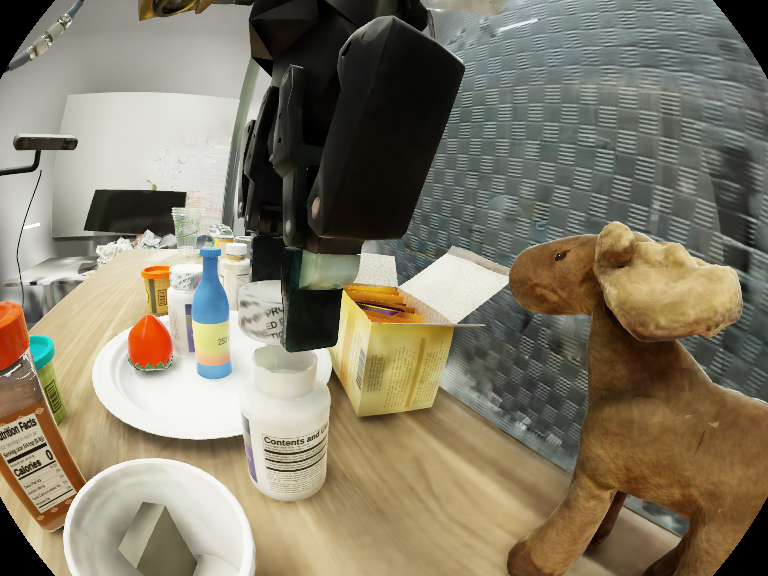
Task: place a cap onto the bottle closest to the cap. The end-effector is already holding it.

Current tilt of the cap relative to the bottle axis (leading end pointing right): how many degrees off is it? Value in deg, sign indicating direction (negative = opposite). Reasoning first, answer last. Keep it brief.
Leading end at (281, 327)
10 mm back along its center line: (282, 306)
If it were straight, that would be at (282, 306)
The difference has a component of 0.1 px right
At about 2.3 px/mm, that's 0.1 / 2.3 = 0.0 mm
Its tail end leans asin(0.0 / 10) = 0° that way
Final answer: 0
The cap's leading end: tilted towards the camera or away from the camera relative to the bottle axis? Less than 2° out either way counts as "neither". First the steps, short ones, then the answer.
If it were straight, the cap would be seen about 67° from end-on
It's seen about 68° from end-on
Its tail end leans 68 - 67 = 1° away from the camera, so its leading end points towards the camera
Final answer: neither
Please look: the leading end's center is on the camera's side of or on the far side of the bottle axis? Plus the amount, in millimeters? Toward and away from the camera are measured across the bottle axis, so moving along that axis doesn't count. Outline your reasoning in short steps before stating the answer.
Leading end at (281, 327), bottle at (284, 356)
Gap along the axis ≈ 14.8 mm
Pushed straight on, it lands at (280, 357)
Its miss has a component of 1.1 px towards the camera
Scale that way ≈ 1.03 px/mm
Offset = 1.1 / 1.03 = 1.1 mm
Final answer: 1.1 mm to the camera's side
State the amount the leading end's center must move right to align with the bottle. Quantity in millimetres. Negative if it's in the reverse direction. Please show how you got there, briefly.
Leading end at (281, 327), bottle at (284, 356)
Gap along the axis ≈ 14.8 mm
Pushed straight on, it lands at (280, 357)
Its miss has a component of 4.1 px left
Scale that way ≈ 2.15 px/mm
Offset = 4.1 / 2.15 = 1.9 mm
Final answer: 1.9
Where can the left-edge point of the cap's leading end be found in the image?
(238, 325)
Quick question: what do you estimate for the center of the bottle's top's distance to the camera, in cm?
14.2 cm
